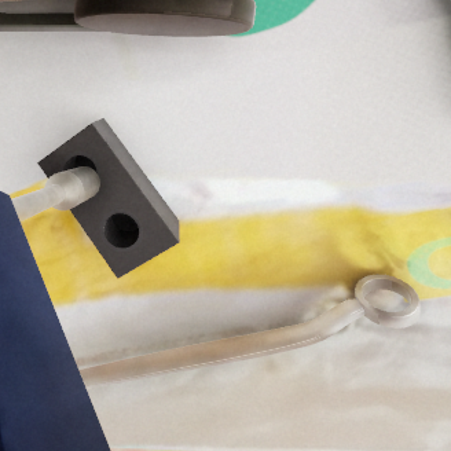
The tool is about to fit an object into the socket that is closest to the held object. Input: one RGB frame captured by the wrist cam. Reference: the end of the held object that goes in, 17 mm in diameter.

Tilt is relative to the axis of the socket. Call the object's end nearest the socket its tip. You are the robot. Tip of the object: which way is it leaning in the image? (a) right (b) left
a
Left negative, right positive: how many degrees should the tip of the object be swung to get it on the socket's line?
-4.7°
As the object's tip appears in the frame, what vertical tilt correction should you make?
Tip tilted up
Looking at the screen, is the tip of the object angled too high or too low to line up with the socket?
Too low
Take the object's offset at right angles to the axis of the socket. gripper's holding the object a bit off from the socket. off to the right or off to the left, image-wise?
to the right
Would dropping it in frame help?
No
